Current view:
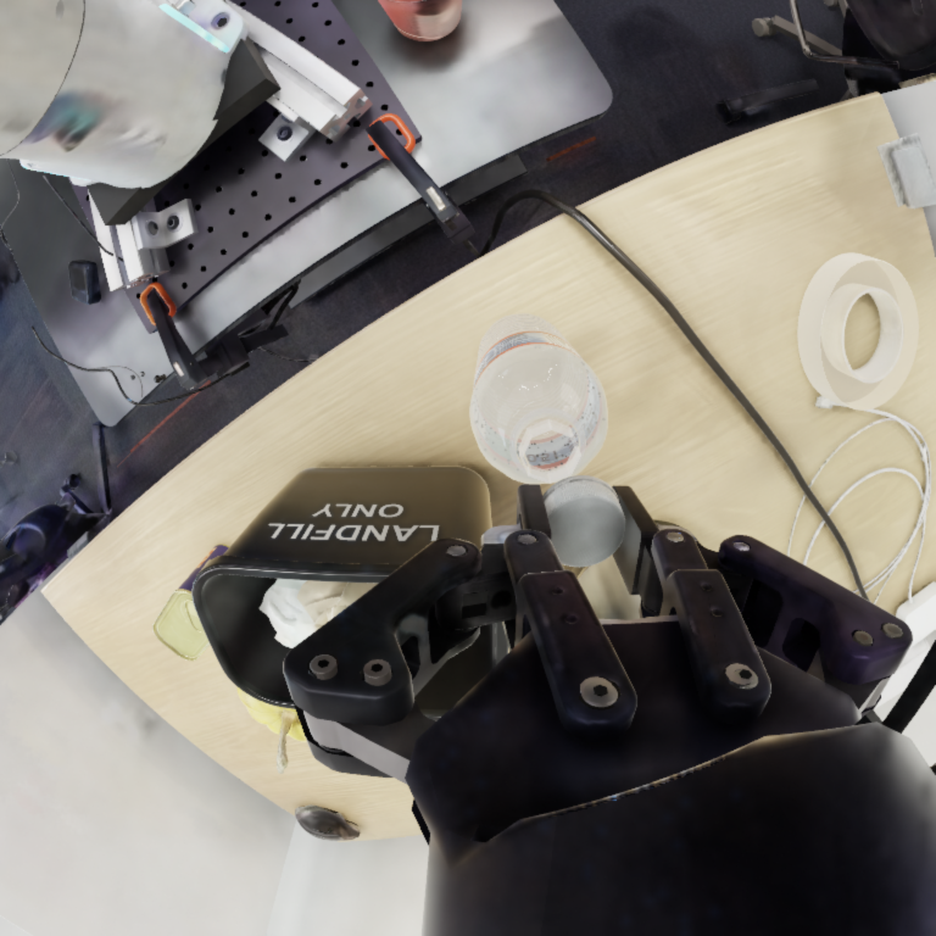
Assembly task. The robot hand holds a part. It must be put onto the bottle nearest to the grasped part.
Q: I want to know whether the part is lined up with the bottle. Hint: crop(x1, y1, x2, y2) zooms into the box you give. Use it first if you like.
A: crop(480, 390, 660, 570)
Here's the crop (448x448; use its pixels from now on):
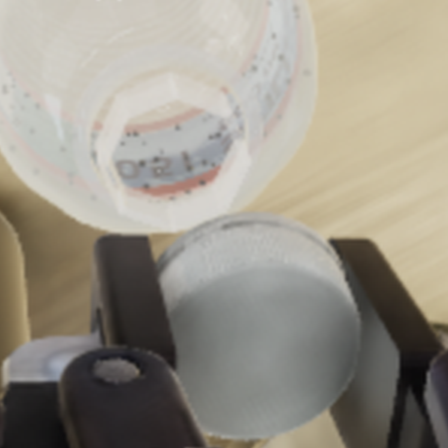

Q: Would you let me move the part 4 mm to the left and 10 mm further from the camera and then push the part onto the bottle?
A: No. That move goes the wrong way. Shift the part 4 mm to the left and 10 mm nearer to the camera. Then guide it straight on.
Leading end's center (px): (243, 307)
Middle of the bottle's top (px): (175, 163)
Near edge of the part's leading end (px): (217, 216)
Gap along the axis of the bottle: 28 mm
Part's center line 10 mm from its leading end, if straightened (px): (255, 347)
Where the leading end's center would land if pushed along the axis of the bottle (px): (215, 215)
